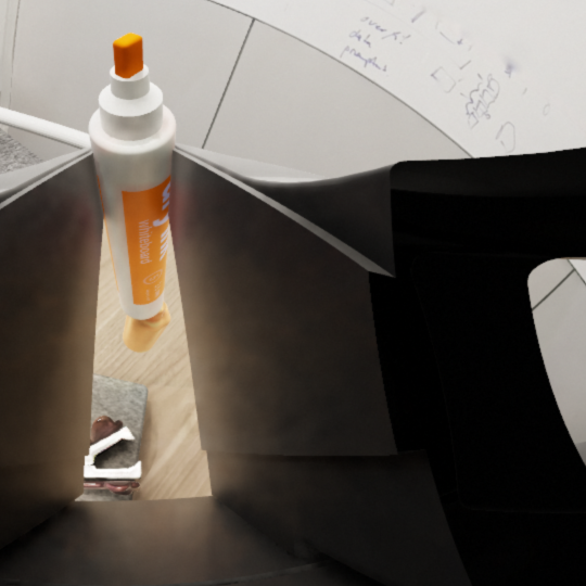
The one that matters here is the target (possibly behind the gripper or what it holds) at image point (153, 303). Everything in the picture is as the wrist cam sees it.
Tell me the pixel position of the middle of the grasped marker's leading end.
[141, 299]
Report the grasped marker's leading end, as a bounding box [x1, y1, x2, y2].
[119, 279, 163, 320]
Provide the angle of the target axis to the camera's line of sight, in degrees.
40°
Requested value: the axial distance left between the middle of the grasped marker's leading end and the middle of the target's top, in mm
6 mm
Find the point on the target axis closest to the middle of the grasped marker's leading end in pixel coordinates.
[157, 294]
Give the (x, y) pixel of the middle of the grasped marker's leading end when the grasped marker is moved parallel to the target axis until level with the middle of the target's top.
[138, 308]
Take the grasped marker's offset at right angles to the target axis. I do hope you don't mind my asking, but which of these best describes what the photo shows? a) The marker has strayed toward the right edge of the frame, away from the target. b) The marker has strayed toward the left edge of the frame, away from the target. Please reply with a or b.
b
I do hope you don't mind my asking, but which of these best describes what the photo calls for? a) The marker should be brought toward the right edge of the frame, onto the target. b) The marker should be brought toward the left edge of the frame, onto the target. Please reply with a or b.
a
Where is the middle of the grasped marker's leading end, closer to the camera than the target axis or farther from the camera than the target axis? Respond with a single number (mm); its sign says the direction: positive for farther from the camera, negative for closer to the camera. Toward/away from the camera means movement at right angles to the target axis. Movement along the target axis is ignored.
-6
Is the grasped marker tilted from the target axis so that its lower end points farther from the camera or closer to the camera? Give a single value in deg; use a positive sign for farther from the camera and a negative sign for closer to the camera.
20
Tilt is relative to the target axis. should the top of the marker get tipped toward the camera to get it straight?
no
